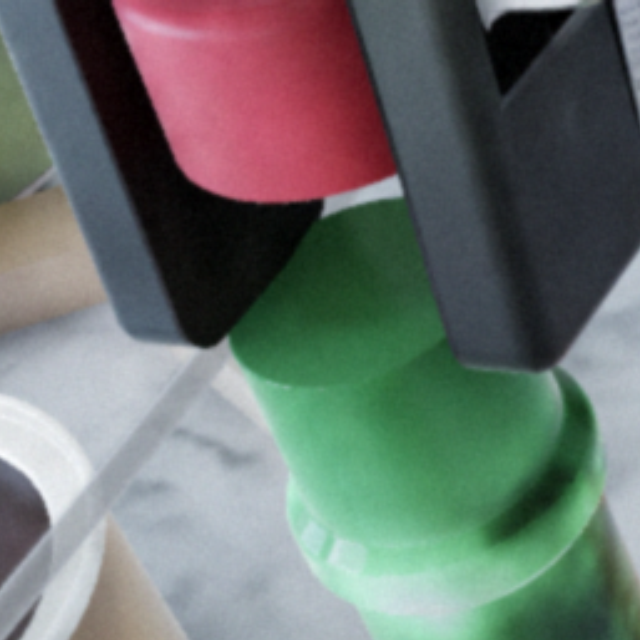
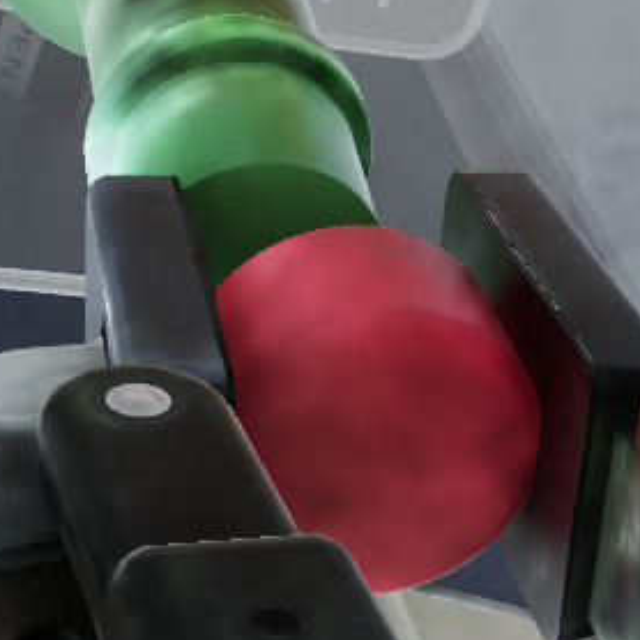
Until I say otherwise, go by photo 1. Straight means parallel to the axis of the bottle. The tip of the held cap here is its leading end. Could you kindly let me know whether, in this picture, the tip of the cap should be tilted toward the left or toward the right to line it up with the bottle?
The tip should be tilted toward the right.

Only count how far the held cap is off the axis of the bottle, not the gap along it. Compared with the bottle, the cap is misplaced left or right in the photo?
Right

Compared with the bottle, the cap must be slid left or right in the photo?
Left

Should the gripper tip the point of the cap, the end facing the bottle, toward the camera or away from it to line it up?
Away from it

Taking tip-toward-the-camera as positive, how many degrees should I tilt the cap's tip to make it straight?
-2.3 degrees
